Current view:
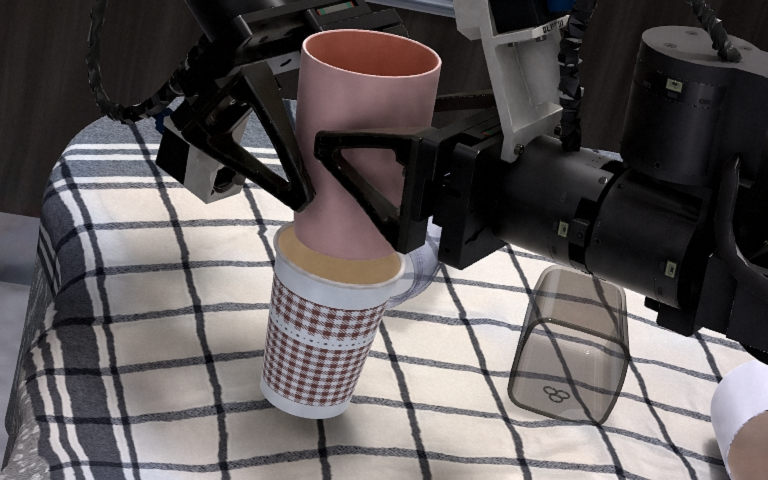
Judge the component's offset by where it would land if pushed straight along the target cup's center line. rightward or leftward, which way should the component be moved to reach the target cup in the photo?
leftward
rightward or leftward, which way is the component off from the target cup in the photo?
rightward
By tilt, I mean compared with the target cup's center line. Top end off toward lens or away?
away
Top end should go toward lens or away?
toward
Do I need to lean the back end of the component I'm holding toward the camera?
Yes.
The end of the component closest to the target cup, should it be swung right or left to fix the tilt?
It should be swung left.
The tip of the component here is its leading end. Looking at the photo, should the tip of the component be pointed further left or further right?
It should be pointed further left.
